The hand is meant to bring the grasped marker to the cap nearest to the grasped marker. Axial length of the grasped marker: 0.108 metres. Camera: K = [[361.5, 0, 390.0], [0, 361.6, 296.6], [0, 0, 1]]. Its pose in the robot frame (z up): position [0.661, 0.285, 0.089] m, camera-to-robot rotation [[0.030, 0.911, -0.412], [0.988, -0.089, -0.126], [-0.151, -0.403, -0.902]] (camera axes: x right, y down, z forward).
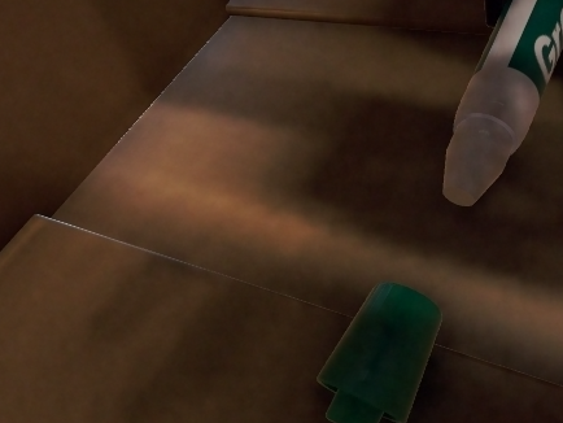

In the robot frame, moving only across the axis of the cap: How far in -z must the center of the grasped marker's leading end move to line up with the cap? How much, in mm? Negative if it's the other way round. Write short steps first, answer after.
Move right ≈ 0.2 mm, along [0.44, 0.86, -0.27]
Move away from the camera ≈ 2.7 mm, along [-0.08, -0.26, -0.96]
z: 0.2 × -0.27 + 2.7 × -0.96 = -2.6 mm
So: 2.6
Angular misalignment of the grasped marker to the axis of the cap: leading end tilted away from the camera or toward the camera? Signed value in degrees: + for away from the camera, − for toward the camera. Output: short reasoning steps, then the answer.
Leading end at (458, 196)
50 mm back along its center line: (532, 28)
If it were straight, that would be at (521, 67)
The difference has a component of 43.0 px toward the camera
At about 4.0 px/mm, that's 43.0 / 4.0 = 10.8 mm
Its rear end leans asin(10.8 / 50) = 12° that way, so its leading end points away from the camera
So: 12
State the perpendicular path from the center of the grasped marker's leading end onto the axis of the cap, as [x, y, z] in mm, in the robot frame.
[-0.1, -0.6, -2.6]
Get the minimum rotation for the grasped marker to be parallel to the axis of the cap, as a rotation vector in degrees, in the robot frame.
[-6, -11, 1]
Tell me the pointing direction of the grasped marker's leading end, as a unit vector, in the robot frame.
[0.87, -0.46, -0.17]
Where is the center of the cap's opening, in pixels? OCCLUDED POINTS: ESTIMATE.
(408, 302)
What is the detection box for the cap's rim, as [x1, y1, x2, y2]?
[377, 283, 439, 320]
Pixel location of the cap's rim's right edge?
(438, 317)
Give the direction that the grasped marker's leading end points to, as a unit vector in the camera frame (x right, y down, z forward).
[-0.41, 0.90, -0.14]
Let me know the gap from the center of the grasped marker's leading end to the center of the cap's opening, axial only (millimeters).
28.7
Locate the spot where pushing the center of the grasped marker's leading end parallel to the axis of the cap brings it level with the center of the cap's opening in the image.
(409, 298)
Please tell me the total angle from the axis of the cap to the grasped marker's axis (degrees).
13
